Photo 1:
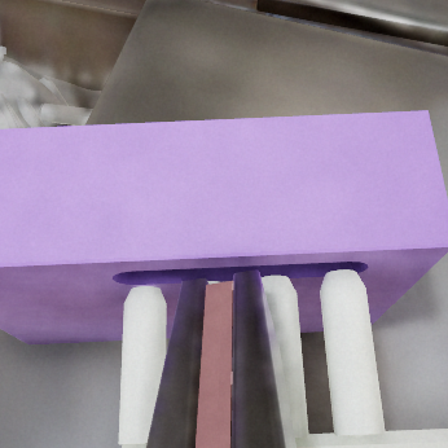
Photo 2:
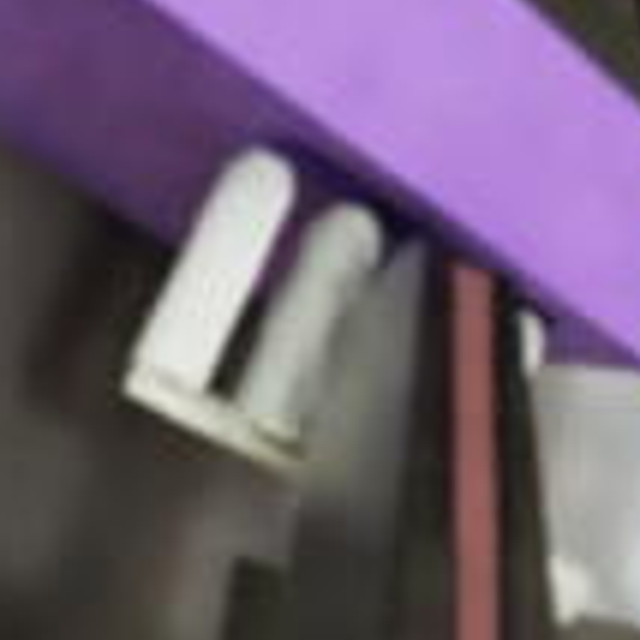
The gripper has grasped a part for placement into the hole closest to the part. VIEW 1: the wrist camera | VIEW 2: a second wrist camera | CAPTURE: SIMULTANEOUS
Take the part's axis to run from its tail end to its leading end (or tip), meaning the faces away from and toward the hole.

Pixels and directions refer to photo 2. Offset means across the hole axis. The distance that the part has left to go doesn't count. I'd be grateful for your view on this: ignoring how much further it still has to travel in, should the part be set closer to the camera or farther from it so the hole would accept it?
closer

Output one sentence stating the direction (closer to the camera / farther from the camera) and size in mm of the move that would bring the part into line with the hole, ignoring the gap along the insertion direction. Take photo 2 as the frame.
Move it 3.1 mm closer to the camera.

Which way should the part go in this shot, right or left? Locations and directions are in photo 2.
It should go right.

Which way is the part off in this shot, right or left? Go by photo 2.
It's off to the left.
